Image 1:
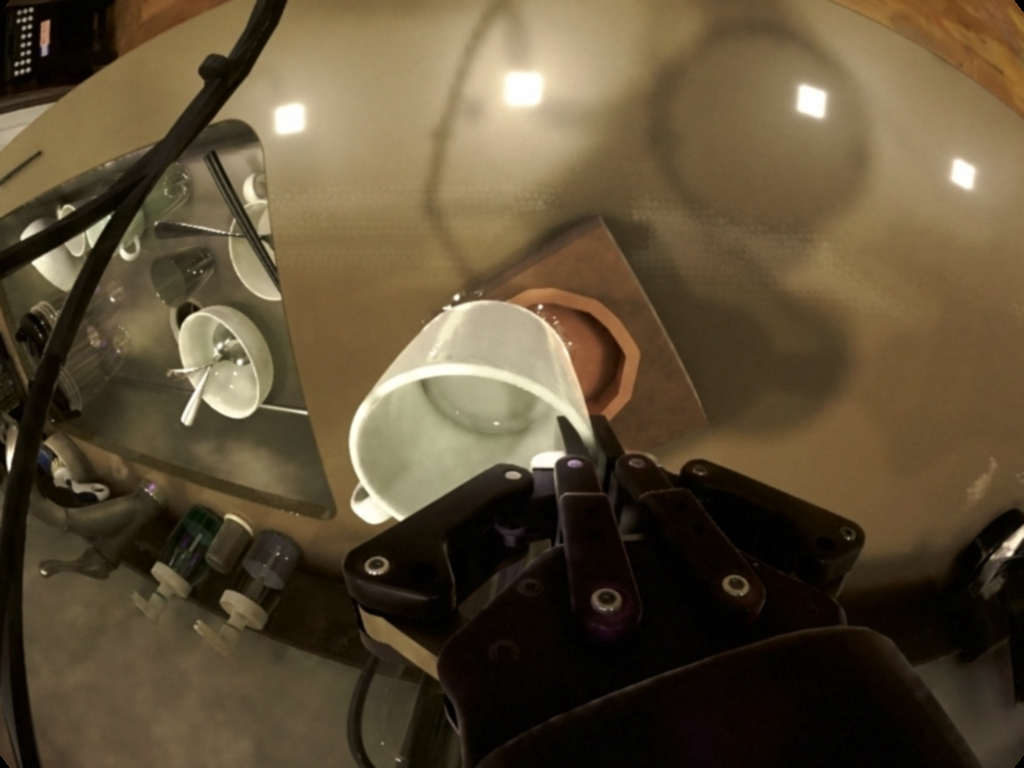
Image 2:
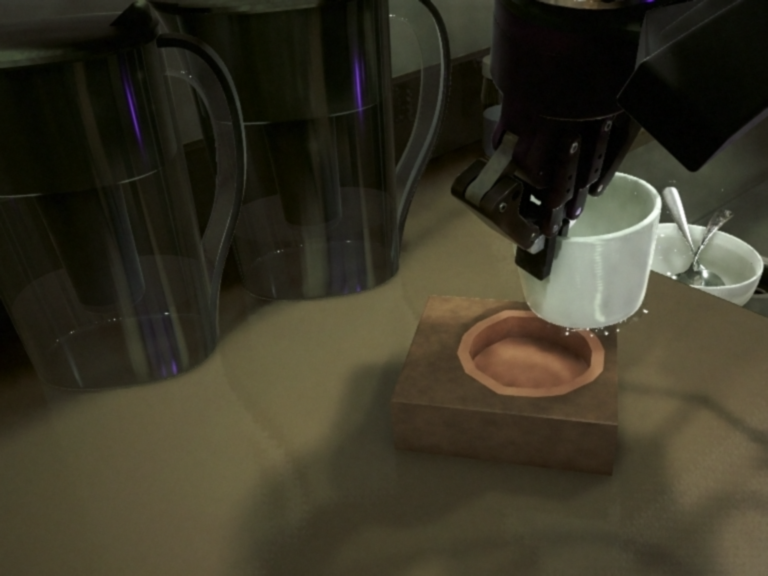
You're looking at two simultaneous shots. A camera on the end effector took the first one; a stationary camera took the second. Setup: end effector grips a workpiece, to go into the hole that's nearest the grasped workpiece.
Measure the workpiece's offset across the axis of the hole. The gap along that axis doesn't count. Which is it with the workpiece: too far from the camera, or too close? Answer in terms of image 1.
Too close to the camera, 15.2 mm.

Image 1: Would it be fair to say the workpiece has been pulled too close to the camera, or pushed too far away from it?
pulled

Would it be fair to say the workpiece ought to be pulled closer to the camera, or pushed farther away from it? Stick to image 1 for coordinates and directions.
pushed

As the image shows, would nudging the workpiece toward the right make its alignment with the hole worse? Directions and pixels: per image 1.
No

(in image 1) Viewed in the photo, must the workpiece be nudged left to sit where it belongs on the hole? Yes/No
No

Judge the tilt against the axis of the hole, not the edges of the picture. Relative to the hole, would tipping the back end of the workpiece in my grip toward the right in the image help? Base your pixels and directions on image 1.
No

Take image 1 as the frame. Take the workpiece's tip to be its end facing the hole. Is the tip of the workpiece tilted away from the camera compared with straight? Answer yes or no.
no

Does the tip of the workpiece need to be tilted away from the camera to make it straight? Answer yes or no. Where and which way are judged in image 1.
yes

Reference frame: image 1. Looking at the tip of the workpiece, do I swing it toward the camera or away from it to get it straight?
Away
